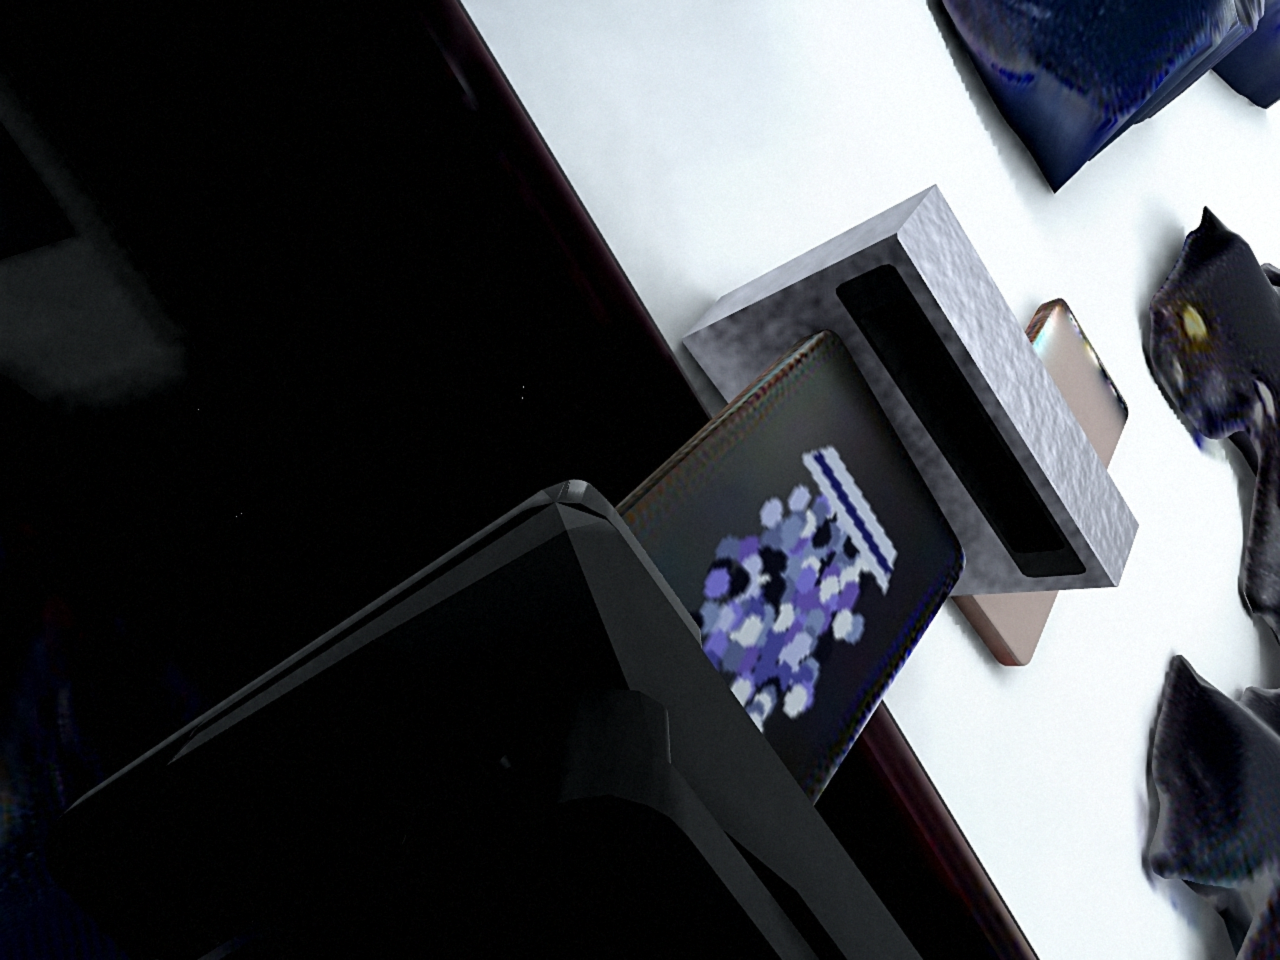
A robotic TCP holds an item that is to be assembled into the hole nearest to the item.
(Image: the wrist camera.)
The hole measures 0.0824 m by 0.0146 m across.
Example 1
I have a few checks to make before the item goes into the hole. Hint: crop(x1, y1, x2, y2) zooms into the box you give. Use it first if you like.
crop(630, 160, 1280, 810)
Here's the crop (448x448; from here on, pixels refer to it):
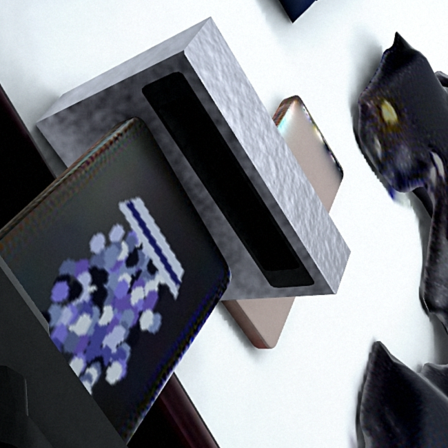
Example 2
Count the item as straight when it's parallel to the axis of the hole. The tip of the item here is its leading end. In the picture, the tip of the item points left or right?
right
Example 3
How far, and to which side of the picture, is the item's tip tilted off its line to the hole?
5.1° to the right
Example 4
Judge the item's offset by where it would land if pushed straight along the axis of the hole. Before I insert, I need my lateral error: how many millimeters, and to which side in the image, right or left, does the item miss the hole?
14.1 mm, left
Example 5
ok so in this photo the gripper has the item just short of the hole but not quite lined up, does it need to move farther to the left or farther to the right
farther to the right
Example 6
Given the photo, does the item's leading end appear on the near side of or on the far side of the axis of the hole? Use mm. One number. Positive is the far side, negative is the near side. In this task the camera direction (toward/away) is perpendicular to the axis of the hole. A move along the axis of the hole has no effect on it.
9.2
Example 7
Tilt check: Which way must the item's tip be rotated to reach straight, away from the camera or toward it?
The tip must be rotated 4.0° toward the camera.
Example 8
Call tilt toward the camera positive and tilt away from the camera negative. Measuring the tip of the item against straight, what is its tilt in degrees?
-4.0°
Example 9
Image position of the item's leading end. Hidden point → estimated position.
[180, 198]
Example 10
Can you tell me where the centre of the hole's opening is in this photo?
[230, 190]
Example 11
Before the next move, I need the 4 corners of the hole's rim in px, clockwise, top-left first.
[156, 107], [190, 93], [301, 268], [265, 271]
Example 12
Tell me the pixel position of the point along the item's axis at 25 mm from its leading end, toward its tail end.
[149, 235]
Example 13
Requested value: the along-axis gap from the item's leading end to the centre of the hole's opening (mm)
6.9 mm
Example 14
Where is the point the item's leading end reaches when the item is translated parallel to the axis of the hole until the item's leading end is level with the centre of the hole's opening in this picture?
[187, 187]
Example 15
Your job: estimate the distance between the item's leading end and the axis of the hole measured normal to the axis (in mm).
16.8 mm
